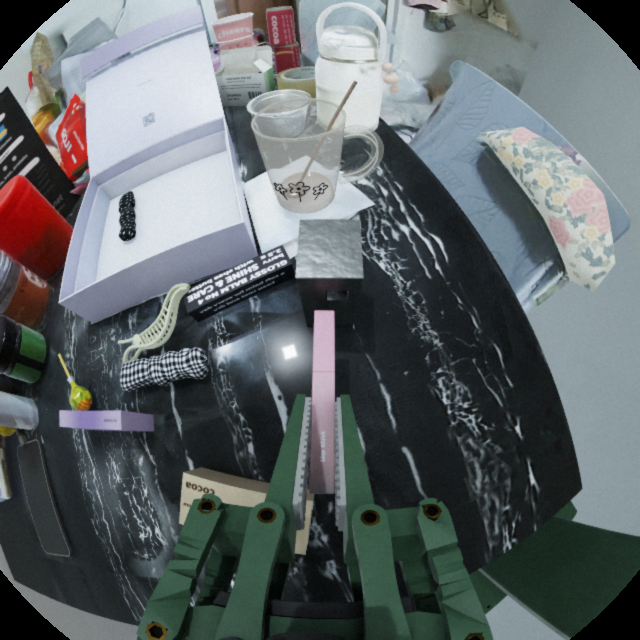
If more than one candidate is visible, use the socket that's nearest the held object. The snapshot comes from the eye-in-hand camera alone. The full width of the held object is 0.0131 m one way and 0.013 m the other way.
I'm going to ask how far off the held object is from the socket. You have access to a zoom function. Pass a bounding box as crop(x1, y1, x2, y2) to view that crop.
crop(280, 250, 400, 370)
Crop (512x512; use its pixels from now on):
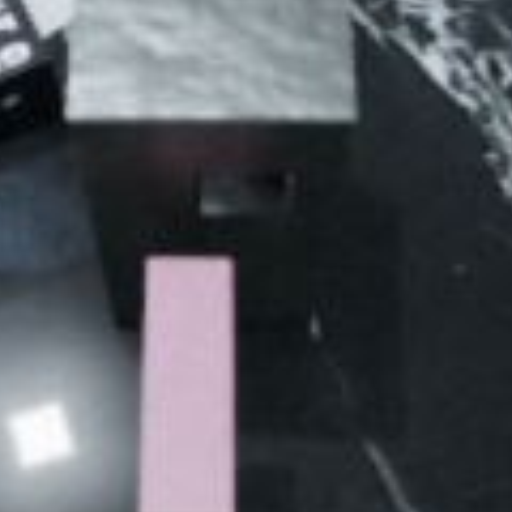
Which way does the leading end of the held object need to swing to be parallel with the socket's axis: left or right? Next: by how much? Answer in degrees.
right, 1°
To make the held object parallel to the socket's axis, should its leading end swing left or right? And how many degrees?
right, 1°
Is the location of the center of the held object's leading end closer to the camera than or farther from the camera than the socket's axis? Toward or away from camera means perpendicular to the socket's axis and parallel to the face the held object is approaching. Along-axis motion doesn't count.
farther
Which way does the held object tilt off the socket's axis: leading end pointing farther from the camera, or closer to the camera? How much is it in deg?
farther, 10°
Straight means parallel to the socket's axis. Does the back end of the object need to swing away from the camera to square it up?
Yes
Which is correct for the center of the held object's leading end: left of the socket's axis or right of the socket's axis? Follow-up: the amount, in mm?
left, 8.4 mm
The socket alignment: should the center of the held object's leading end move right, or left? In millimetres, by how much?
right, 8.4 mm
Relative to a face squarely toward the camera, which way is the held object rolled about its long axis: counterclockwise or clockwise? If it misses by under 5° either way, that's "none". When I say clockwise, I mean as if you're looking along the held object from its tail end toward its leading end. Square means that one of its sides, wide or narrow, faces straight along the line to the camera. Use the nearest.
none
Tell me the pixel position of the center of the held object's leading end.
(188, 278)
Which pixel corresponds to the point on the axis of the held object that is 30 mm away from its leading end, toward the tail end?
(187, 453)
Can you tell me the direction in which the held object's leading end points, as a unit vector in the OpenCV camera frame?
[0.02, -0.85, 0.52]
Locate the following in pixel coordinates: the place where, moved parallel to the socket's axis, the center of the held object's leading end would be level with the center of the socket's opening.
(190, 206)
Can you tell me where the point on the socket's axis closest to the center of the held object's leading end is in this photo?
(243, 268)
